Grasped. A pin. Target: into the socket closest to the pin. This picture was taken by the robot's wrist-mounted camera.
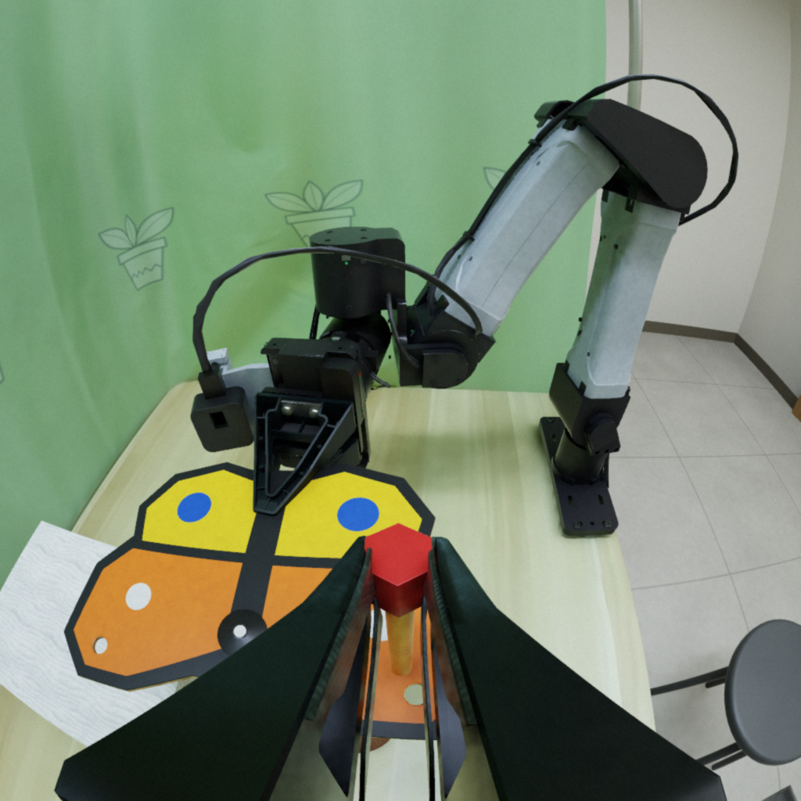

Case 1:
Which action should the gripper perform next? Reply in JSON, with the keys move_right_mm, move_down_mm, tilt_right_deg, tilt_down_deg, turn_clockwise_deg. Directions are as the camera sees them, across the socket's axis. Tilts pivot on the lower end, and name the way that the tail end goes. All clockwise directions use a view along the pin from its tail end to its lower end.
{"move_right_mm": 5.5, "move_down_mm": 8.9, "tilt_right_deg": -1, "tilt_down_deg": 4, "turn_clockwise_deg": 0}
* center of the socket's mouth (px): (416, 694)
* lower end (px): (401, 667)
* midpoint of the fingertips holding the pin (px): (398, 559)
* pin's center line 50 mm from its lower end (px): (399, 614)
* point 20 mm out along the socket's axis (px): (416, 684)
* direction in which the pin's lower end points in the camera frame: [0.01, 0.83, 0.56]
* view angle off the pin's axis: 18 deg
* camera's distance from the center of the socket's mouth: 17.3 cm
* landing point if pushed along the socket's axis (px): (402, 674)
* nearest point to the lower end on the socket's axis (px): (416, 689)
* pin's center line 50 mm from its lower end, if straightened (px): (397, 625)
